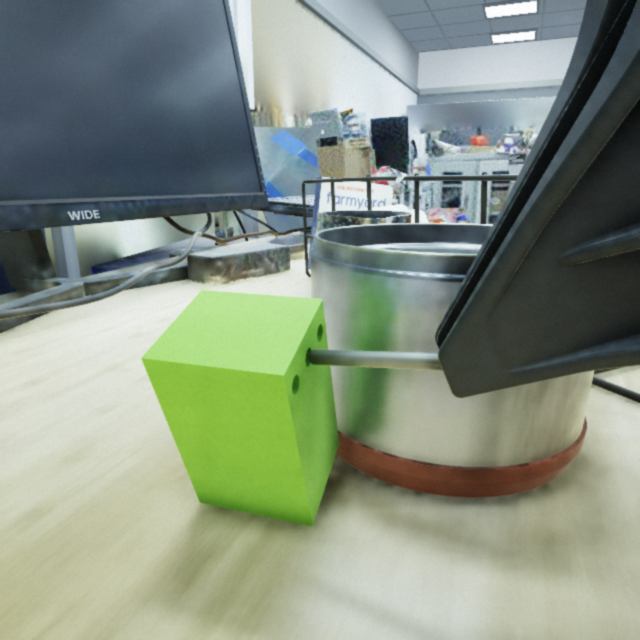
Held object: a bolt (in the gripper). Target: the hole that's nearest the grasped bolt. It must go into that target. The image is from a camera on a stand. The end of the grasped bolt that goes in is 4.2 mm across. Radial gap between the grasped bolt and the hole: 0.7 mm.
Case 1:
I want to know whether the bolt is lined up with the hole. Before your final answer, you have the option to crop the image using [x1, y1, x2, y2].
[290, 280, 440, 430]
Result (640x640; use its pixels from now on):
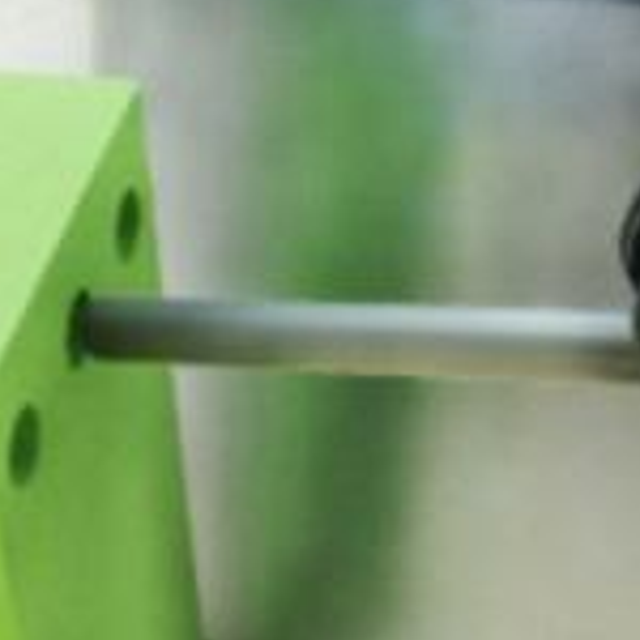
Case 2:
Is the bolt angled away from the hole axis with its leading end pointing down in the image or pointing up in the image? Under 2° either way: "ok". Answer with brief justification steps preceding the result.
Leading end at (88, 328)
30 mm back along its center line: (527, 344)
If it were straight, that would be at (547, 378)
The difference has a component of 30.8 px up in the image
At about 16.58 px/mm, that's 30.8 / 16.58 = 1.9 mm
Its rear end leans asin(1.9 / 30) = 4° that way, so its leading end points down in the image
So: down
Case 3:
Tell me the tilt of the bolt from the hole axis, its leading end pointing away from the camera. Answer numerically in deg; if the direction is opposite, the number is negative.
+13
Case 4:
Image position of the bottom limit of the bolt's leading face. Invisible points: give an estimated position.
(86, 361)
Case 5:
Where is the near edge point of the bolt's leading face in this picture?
(71, 327)
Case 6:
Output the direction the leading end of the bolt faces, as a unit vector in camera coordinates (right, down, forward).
[-0.87, 0.01, 0.49]
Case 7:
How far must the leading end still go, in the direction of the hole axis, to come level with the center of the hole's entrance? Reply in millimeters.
0.7 mm
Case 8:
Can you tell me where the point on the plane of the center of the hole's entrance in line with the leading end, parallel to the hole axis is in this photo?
(77, 327)
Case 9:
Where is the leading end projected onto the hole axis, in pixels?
(89, 330)
